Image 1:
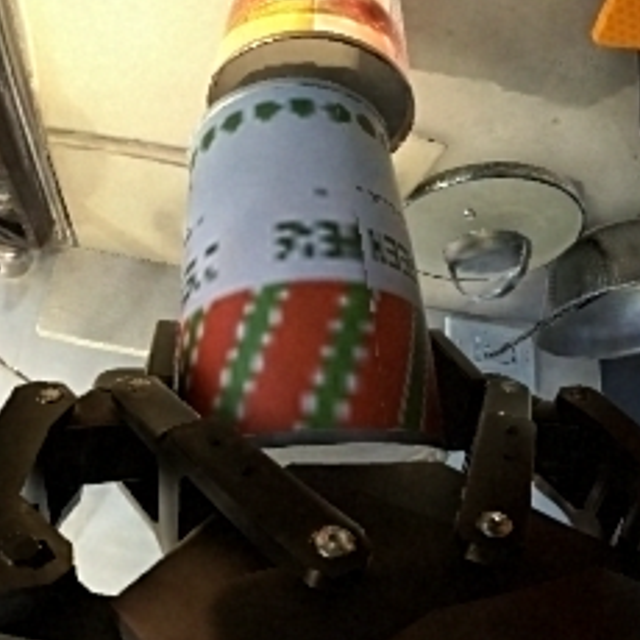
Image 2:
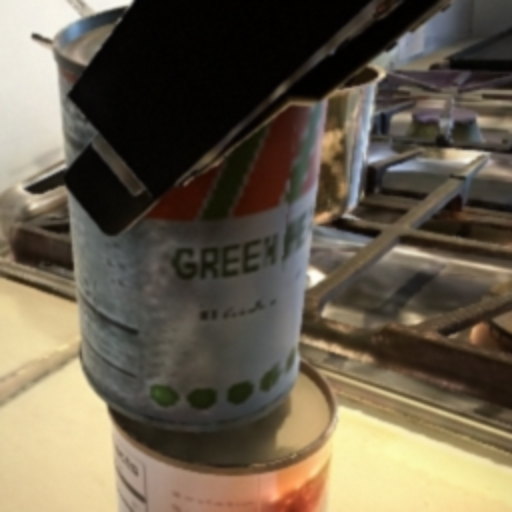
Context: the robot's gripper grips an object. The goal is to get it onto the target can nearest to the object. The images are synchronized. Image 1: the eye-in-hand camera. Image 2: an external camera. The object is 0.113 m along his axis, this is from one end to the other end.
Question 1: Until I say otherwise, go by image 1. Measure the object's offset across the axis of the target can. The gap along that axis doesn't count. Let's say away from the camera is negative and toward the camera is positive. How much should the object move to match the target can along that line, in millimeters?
+14.3 mm
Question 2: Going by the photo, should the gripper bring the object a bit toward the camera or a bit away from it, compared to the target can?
A bit toward the camera, 14.3 mm.
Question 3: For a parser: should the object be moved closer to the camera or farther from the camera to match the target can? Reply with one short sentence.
It should be moved closer to the camera.
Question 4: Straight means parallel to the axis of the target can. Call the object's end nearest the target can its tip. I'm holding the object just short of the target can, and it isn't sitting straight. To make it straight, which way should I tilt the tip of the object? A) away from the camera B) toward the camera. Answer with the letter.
B
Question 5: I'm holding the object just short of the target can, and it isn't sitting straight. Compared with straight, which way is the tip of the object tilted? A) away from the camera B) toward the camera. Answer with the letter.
A
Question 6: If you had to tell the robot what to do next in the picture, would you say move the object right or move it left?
I'd say move it right.
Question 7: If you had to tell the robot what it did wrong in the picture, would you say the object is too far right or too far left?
I'd say it's too far left.
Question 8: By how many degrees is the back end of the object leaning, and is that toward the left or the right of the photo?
7.7°, toward the right.
